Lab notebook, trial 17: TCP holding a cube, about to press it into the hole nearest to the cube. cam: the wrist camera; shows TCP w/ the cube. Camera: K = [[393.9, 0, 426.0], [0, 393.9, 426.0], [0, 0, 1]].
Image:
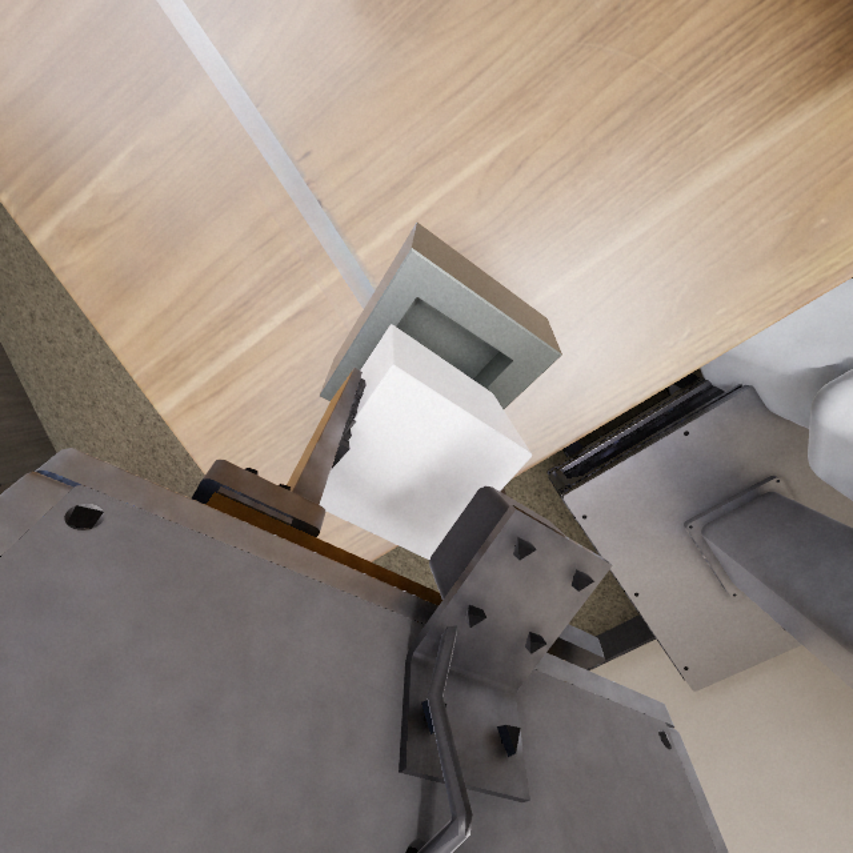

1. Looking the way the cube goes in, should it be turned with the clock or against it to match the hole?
Against it
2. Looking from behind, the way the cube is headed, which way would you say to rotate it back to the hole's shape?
Counterclockwise.
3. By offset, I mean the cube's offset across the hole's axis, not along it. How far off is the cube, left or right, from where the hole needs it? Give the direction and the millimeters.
12 mm left
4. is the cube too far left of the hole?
yes
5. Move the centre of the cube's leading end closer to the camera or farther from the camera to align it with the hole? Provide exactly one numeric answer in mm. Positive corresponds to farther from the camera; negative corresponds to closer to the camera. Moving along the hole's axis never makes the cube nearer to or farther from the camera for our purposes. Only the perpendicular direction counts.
-4
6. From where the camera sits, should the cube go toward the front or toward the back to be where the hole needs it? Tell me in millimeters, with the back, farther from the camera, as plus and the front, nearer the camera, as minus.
-4 mm
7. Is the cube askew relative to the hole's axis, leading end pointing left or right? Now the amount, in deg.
Left, 6°
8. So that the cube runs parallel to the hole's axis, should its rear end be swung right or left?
Left
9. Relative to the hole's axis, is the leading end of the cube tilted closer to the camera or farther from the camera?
Farther
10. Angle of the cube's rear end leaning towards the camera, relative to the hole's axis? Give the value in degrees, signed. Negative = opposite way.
16
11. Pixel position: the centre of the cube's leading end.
[408, 409]
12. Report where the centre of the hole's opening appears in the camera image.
[433, 371]
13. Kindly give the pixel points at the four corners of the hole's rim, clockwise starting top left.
[416, 296], [513, 360], [445, 429], [357, 382]
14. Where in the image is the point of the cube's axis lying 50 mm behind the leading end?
[414, 457]
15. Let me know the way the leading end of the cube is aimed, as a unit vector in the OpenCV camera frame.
[-0.09, -0.44, 0.89]
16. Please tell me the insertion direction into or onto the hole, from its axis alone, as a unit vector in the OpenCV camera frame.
[0.04, -0.67, 0.75]
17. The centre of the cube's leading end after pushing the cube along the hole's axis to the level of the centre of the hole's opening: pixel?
[412, 375]
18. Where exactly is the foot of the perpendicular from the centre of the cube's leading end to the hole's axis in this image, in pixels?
[431, 405]
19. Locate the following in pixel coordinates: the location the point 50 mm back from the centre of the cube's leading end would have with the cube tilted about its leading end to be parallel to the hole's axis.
[400, 481]
